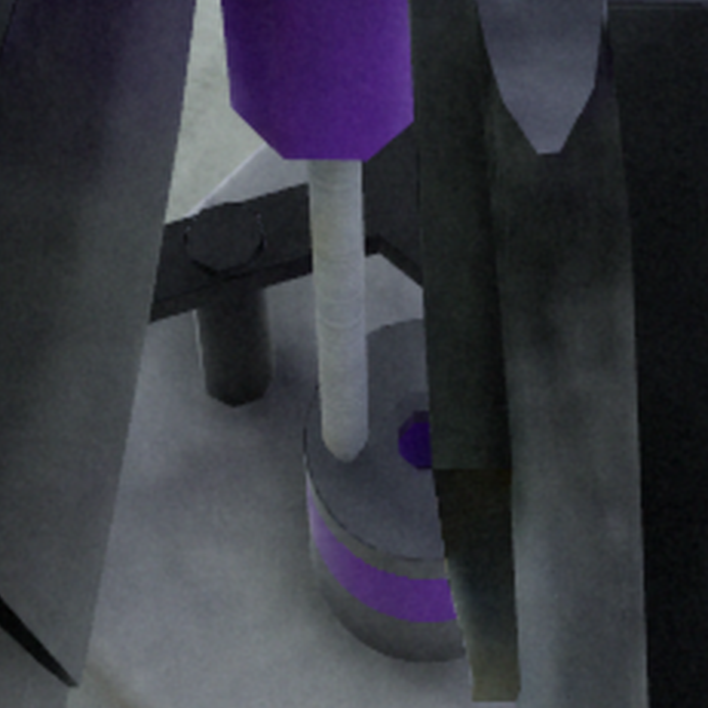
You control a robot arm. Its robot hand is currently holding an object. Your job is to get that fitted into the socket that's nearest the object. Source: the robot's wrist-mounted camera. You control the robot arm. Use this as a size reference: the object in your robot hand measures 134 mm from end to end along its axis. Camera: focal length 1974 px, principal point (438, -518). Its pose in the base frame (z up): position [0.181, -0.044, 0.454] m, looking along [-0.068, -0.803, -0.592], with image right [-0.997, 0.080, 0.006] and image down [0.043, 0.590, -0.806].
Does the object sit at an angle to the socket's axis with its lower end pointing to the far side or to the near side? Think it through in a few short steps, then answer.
If it were straight, the object would be seen about 28° from end-on
It's seen about 25° from end-on
Its upper end leans 28 - 25 = 3° to the near side, so its lower end points to the far side
Final answer: far side

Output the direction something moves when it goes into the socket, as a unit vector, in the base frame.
[0.00, 0.00, -1.00]

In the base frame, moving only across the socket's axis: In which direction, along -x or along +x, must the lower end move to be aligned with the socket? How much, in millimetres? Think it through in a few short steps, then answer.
Move right ≈ 9.3 mm, along [-1.00, 0.04, 0.00]
Move to the far side ≈ 2.1 mm, along [-0.04, -1.00, 0.00]
x: 9.3 × -1.0 + 2.1 × -0.04 = -9.4 mm
Final answer: 9.4 mm -x

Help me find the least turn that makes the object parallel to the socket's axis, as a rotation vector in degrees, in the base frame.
[3, 0, 0]

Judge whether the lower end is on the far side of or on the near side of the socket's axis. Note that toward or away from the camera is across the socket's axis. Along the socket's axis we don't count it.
near side

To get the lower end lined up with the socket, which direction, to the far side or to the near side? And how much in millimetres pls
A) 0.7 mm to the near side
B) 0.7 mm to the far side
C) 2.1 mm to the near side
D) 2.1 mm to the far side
D

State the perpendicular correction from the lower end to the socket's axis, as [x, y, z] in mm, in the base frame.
[-9.3, -1.7, 0.0]
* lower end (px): (346, 450)
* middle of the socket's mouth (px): (428, 433)
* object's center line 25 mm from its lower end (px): (341, 336)
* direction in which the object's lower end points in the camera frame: [-0.01, 0.78, 0.63]
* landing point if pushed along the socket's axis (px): (346, 454)
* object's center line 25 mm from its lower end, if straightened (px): (340, 325)
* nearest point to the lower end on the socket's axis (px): (428, 429)
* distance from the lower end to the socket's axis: 9.5 mm
